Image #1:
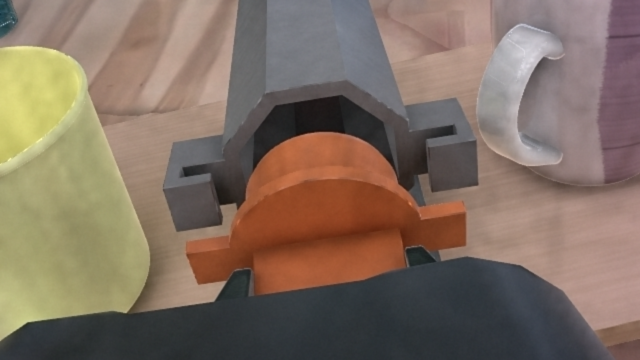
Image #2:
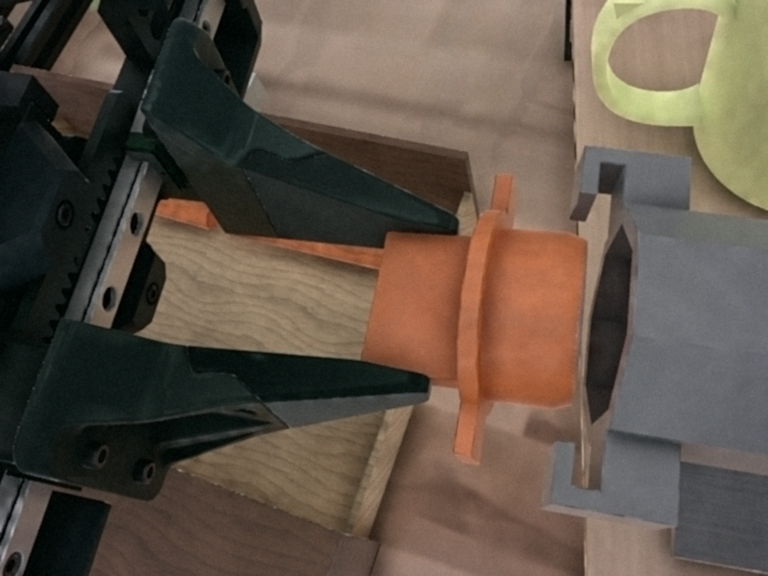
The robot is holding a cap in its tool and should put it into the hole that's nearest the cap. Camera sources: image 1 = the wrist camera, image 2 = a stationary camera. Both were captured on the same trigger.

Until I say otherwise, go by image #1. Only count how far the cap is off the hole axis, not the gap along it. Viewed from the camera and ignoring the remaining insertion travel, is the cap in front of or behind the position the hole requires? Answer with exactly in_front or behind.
behind
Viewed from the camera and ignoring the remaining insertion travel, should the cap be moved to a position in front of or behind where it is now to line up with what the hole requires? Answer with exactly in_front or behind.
in_front
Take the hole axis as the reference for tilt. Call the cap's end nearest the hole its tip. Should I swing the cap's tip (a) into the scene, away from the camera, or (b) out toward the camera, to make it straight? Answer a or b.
a
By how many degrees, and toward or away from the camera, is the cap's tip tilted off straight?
10 degrees, toward the camera.
